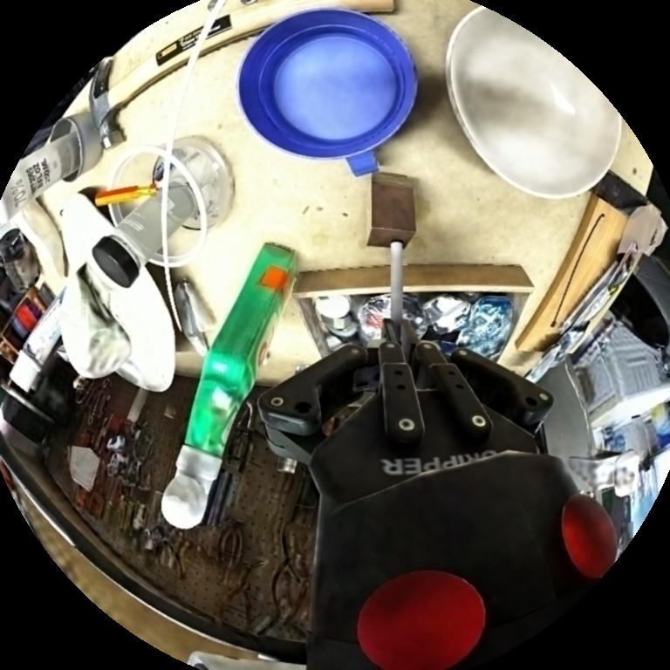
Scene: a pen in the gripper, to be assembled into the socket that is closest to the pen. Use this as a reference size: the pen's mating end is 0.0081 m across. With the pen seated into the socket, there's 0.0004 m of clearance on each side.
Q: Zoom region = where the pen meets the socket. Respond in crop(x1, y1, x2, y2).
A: crop(340, 200, 440, 300)
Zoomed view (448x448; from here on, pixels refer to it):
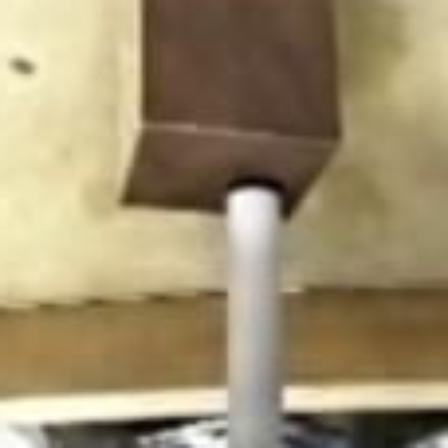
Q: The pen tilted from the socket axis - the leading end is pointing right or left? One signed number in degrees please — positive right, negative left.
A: 0
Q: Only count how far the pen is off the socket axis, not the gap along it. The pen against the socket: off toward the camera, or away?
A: toward the camera
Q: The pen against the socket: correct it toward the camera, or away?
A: away
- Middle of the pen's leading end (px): (253, 190)
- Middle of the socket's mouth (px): (256, 187)
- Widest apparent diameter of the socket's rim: 57 px
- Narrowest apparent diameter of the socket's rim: 22 px
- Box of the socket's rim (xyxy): [227, 176, 284, 198]
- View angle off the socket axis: 67°
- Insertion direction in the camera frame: [0.05, -1.00, 0.02]
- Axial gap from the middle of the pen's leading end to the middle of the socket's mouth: 2 mm
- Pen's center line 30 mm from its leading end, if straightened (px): (253, 378)
